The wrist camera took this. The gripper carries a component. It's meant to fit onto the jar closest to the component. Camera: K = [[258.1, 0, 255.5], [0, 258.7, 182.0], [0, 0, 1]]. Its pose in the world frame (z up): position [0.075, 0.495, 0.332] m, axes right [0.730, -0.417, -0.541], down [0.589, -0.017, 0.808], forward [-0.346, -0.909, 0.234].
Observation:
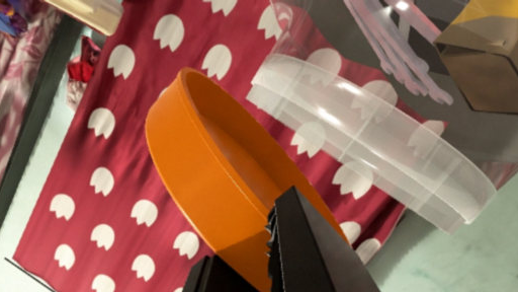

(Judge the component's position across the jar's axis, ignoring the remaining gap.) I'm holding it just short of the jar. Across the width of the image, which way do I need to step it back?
To the right.

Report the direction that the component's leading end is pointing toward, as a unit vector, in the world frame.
[0.27, -0.05, -0.96]

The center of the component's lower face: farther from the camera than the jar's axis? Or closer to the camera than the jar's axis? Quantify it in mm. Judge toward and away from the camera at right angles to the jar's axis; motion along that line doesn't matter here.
Hard to tell from this view: probably between 19.0 mm closer and 5.0 mm farther. I'd look again from closer, or from another side.

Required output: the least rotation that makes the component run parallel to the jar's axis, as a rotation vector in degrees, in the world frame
[3, 16, 0]

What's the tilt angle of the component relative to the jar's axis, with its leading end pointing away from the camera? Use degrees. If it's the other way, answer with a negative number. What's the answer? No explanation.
-1

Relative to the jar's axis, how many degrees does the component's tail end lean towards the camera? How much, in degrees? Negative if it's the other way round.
-1

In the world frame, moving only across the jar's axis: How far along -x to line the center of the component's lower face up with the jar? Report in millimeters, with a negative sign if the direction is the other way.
-18.3
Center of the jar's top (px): [338, 161]
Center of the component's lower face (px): [279, 166]
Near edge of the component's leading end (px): [243, 181]
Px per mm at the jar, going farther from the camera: 0.2
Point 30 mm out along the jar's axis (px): [302, 210]
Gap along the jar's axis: 17.0 mm
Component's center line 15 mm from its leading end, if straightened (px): [261, 191]
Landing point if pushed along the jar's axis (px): [300, 135]
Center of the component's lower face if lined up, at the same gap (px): [317, 189]
